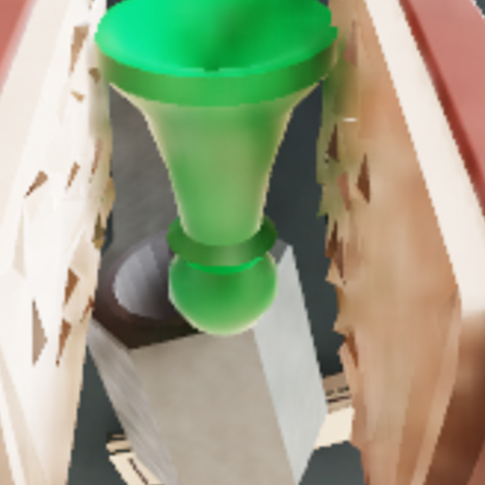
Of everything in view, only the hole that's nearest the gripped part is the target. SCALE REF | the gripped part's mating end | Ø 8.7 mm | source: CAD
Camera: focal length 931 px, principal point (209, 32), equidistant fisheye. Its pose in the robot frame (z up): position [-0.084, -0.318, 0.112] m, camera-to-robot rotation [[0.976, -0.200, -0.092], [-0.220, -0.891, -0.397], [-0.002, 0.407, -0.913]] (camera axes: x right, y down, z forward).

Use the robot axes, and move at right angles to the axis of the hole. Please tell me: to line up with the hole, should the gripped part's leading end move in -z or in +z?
-z
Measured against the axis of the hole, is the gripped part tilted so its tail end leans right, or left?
Right
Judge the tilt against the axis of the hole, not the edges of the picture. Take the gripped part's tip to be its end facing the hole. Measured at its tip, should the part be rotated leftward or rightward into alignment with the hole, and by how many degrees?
Rightward, 11°
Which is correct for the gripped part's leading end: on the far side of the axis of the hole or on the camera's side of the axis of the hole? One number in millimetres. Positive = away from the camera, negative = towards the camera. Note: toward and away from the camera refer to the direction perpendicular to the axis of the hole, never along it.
-8.1
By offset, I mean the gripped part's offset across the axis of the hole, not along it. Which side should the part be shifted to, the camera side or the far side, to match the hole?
The far side, 8.1 mm.
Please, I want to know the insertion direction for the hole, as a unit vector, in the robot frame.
[0.00, -1.00, 0.00]
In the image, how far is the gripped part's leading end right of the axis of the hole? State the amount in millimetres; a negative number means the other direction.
2.5
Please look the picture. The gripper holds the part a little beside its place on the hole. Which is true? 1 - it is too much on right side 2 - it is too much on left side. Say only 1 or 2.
1
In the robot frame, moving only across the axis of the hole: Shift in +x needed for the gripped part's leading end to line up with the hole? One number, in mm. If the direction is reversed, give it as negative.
-4.1
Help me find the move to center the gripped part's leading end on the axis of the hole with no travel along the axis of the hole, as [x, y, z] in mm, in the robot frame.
[-4.1, 0.0, -7.5]
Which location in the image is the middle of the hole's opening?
(179, 272)
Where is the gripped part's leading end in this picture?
(224, 319)
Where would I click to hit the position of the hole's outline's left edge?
(114, 291)
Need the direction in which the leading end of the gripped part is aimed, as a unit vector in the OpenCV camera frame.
[0.03, 0.92, 0.39]
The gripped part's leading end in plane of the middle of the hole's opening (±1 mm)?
Yes
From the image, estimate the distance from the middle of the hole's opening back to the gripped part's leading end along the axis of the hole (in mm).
0.1
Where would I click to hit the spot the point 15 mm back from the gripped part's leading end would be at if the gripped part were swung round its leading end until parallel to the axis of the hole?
(181, 171)
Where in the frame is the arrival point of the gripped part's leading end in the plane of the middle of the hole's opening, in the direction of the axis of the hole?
(224, 320)
